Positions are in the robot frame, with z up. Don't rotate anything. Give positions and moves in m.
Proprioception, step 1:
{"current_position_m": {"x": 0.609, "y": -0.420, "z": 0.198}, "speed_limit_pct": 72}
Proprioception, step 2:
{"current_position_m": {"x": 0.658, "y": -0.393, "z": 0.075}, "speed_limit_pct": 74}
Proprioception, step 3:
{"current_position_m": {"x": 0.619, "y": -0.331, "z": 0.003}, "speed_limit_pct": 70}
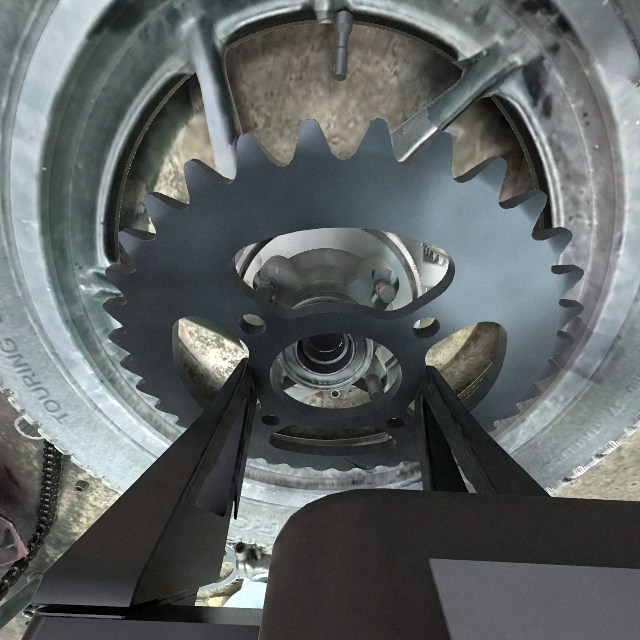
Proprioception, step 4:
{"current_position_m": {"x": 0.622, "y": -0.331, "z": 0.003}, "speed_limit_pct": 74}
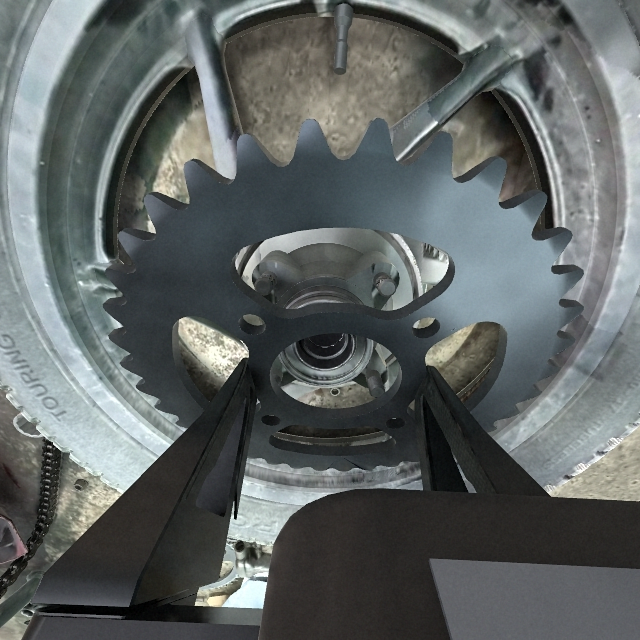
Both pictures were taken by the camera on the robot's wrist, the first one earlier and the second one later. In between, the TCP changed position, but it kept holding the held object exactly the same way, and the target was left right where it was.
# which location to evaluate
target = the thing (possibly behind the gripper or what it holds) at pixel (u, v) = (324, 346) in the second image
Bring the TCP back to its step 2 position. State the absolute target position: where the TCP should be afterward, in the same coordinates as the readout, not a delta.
{"x": 0.658, "y": -0.393, "z": 0.075}
